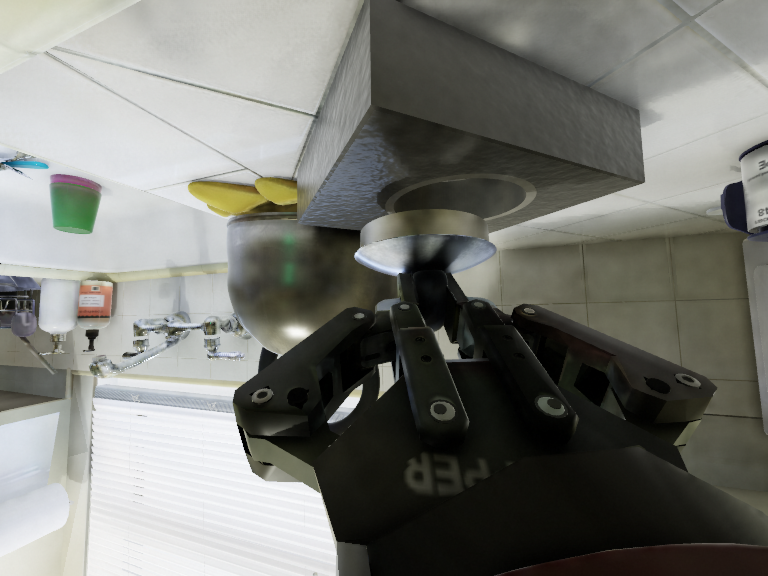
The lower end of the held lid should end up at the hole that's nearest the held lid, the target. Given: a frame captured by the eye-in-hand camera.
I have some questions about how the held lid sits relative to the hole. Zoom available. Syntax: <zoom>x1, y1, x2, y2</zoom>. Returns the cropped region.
<zoom>220, 100, 630, 510</zoom>
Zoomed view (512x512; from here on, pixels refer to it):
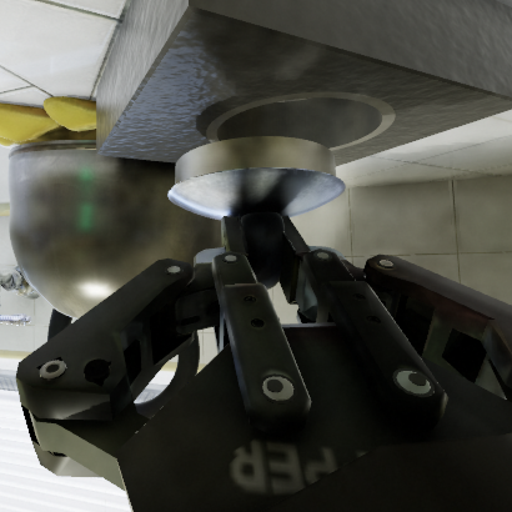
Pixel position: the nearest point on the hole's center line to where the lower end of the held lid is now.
[297, 174]
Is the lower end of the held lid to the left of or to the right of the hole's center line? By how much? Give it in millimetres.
left, 19.7 mm
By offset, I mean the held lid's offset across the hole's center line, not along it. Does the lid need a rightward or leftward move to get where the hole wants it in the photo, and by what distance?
Rightward, 19.7 mm
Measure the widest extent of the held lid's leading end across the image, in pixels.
159 px
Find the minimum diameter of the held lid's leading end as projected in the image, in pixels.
52 px
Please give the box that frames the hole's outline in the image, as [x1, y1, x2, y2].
[216, 98, 382, 154]
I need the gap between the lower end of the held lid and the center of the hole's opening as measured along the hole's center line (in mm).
20.9 mm
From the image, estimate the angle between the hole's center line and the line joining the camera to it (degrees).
71°
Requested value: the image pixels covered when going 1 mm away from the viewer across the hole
0.7
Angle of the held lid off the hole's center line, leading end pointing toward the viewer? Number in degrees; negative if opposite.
-5
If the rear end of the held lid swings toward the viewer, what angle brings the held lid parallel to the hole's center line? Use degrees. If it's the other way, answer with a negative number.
-5
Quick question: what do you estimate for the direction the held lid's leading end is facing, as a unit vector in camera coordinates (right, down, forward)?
[-0.01, -0.99, 0.16]
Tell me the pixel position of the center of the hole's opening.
[295, 131]
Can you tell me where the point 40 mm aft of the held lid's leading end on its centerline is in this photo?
[256, 258]
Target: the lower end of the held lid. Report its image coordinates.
[253, 167]
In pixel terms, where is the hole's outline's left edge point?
[217, 137]
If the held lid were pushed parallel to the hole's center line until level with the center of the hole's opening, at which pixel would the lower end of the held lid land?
[251, 121]
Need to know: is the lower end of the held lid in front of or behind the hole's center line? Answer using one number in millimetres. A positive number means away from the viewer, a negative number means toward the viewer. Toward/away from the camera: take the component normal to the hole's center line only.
-18.4
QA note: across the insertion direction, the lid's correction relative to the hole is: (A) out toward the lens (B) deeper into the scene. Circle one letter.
B
